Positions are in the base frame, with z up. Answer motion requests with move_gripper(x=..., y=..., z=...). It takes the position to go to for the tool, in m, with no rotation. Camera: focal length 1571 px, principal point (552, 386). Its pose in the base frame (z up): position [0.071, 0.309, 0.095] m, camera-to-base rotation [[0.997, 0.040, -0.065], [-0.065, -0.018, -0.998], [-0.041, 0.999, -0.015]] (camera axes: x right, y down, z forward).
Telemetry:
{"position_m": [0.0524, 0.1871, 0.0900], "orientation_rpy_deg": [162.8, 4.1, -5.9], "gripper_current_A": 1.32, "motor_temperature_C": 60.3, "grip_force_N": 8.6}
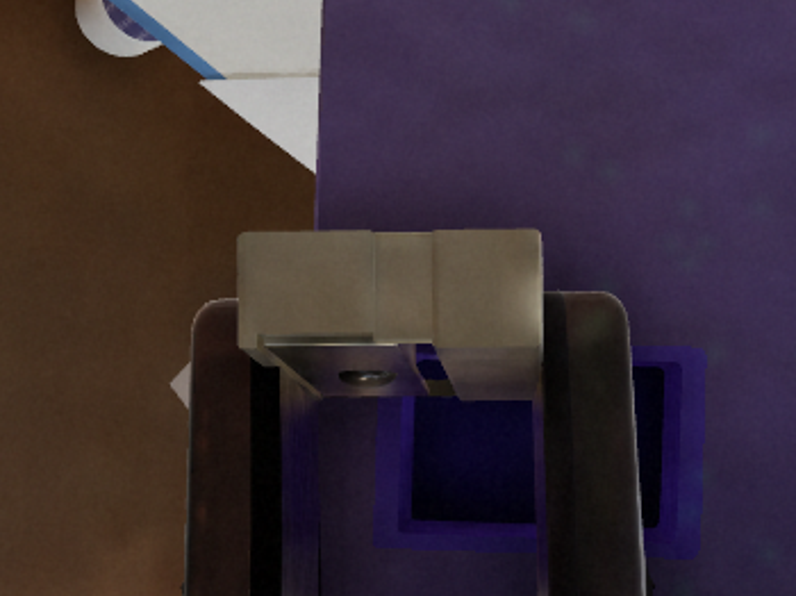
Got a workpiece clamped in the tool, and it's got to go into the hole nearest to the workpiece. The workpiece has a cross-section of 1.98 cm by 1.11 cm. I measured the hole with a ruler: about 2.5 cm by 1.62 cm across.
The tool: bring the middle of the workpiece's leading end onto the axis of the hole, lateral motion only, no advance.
move_gripper(x=0.0625, y=0.1862, z=0.0993)
